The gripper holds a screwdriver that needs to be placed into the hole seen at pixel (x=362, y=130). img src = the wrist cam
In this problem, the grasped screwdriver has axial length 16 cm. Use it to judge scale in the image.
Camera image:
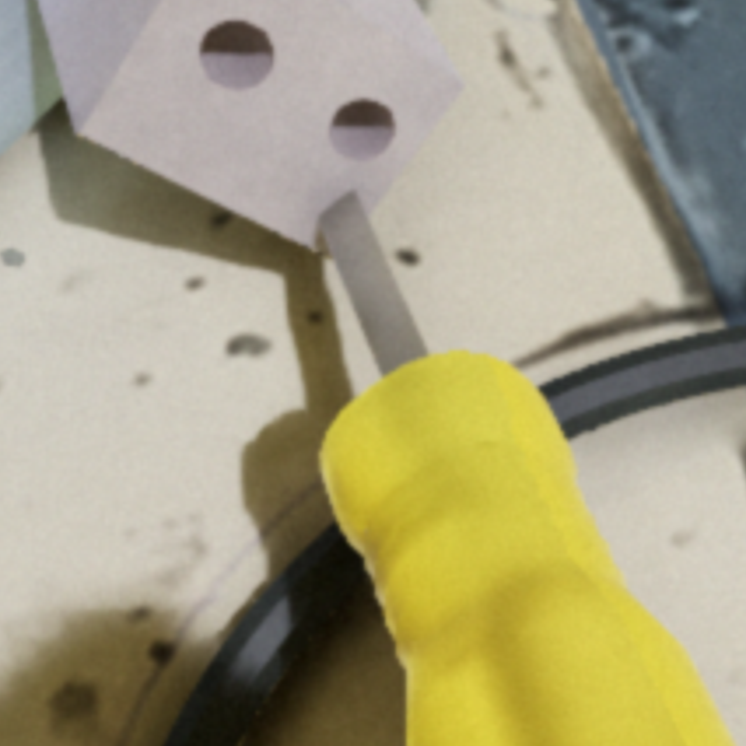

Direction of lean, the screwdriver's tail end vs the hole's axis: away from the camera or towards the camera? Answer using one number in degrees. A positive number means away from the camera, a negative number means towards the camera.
-1
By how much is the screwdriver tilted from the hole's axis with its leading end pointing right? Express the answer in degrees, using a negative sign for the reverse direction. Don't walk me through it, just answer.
+1
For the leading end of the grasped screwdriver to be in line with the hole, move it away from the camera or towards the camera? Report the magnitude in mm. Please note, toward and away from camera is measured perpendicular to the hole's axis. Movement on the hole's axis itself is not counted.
7.9 mm towards
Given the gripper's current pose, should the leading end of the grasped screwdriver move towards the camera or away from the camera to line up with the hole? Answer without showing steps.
Towards
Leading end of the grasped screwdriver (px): (336, 204)
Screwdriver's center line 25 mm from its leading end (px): (386, 320)
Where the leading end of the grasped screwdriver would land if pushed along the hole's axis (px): (335, 202)
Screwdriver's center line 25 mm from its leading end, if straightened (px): (389, 320)
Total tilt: 1 degree
